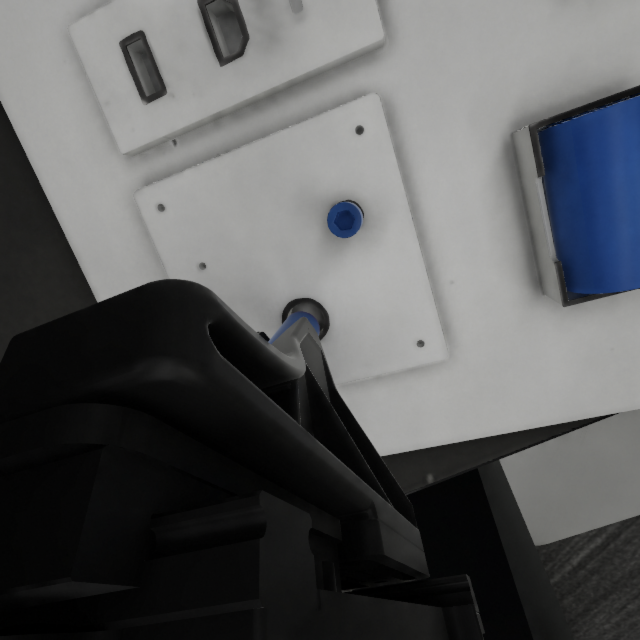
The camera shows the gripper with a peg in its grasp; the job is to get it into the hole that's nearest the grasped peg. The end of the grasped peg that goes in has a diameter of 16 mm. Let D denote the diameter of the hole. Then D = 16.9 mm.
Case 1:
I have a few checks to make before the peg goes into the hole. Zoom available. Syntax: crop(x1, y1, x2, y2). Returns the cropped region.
crop(260, 270, 360, 370)
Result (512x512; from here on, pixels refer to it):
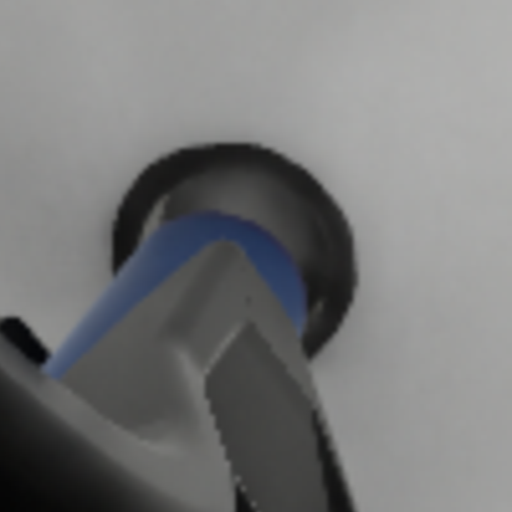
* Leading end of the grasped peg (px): (215, 299)
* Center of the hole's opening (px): (233, 264)
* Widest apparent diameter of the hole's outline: 196 px
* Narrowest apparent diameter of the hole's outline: 181 px
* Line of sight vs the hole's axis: 20.9°
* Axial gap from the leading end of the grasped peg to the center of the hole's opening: 4.2 mm
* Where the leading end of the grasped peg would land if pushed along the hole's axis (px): (225, 284)
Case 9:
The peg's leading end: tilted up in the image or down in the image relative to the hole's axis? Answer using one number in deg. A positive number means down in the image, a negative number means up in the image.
1.1
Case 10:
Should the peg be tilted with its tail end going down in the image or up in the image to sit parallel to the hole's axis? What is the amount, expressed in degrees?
1.1° down
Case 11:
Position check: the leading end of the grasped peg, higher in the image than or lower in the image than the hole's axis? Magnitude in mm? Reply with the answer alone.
1.9 mm lower
